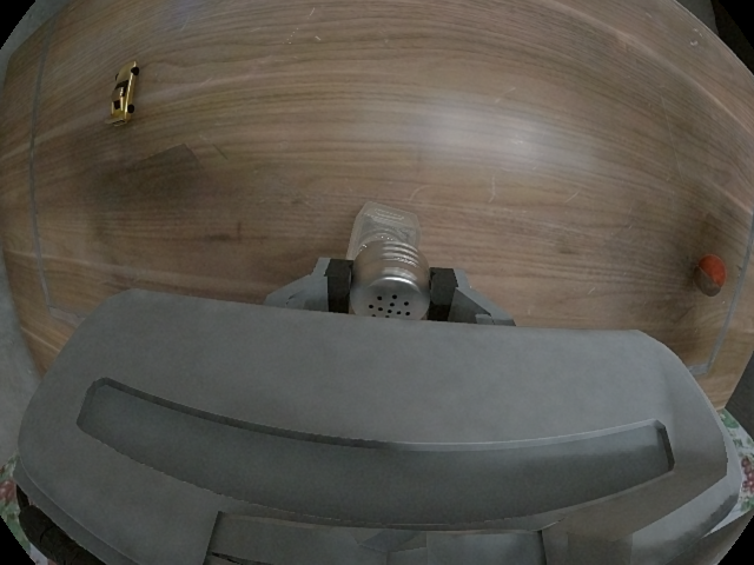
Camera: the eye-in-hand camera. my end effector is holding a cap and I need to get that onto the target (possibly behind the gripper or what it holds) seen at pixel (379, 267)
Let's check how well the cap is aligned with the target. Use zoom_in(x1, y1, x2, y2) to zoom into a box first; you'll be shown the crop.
zoom_in(290, 170, 450, 330)
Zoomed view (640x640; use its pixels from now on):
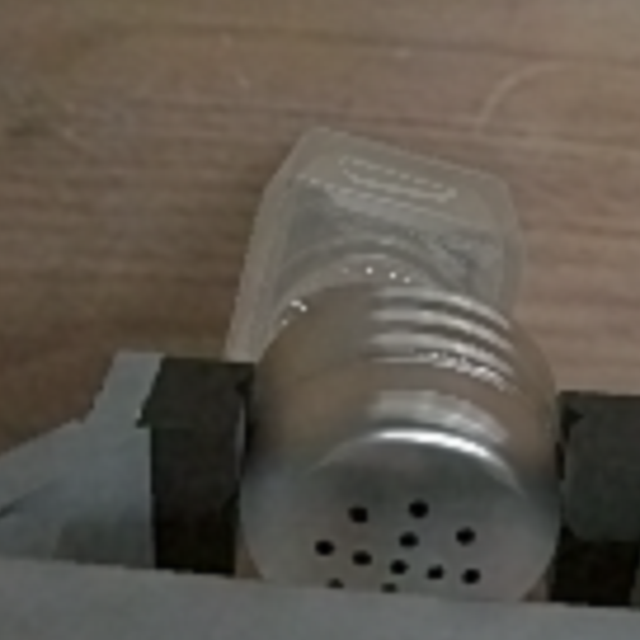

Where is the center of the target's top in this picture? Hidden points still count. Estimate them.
(357, 391)

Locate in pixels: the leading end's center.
(403, 412)

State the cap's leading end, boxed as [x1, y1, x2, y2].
[250, 284, 557, 522]

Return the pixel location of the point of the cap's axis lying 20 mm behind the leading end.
(399, 547)

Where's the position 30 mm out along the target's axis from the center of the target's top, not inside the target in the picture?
(341, 485)

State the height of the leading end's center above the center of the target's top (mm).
9.3 mm

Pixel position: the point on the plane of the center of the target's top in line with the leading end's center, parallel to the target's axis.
(404, 388)

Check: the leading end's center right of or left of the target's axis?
Right

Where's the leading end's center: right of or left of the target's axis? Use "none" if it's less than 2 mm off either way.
Right

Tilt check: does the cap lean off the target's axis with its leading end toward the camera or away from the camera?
Toward

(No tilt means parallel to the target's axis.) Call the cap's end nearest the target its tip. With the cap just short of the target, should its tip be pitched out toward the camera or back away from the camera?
Back away from the camera
